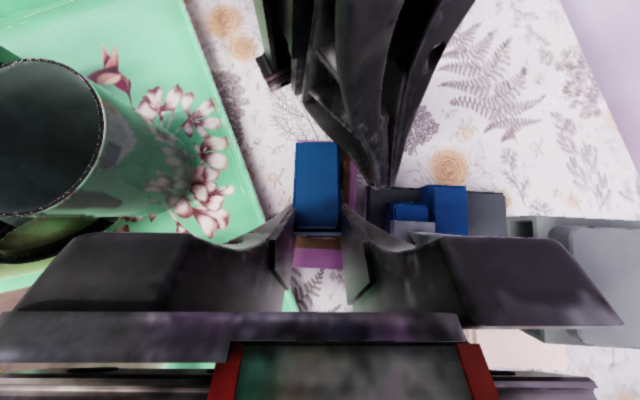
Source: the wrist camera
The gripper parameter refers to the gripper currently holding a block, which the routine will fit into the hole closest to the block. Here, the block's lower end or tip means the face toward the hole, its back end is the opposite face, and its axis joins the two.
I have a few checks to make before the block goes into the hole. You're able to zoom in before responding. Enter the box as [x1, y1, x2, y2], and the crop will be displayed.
[220, 130, 390, 300]
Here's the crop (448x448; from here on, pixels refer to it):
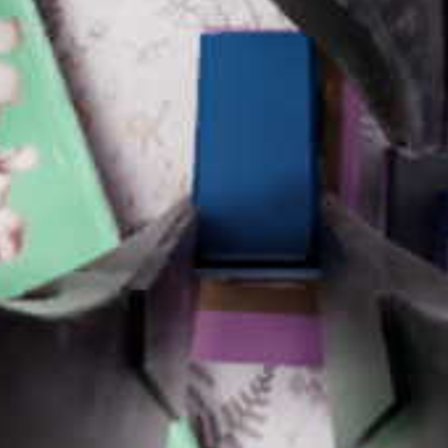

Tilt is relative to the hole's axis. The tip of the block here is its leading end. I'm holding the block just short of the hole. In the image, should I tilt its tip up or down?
Up

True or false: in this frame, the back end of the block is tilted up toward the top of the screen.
True

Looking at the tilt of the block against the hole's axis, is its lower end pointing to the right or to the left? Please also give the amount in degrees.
right, 1 deg

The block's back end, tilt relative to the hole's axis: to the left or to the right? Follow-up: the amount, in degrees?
left, 1 deg

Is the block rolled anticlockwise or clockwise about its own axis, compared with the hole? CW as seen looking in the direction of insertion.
anticlockwise

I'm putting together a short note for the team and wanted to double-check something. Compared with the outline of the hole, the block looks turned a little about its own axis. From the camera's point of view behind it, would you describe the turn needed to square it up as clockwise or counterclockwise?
Clockwise

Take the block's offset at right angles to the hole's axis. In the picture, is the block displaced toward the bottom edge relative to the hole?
No

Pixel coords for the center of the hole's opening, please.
[271, 176]

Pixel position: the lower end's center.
[259, 167]

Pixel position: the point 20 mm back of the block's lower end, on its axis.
[256, 142]

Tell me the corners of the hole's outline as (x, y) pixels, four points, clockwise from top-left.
[222, 70], [330, 74], [323, 288], [210, 283]

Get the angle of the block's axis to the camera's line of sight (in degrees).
19 deg

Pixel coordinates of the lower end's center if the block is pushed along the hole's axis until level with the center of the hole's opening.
[259, 171]
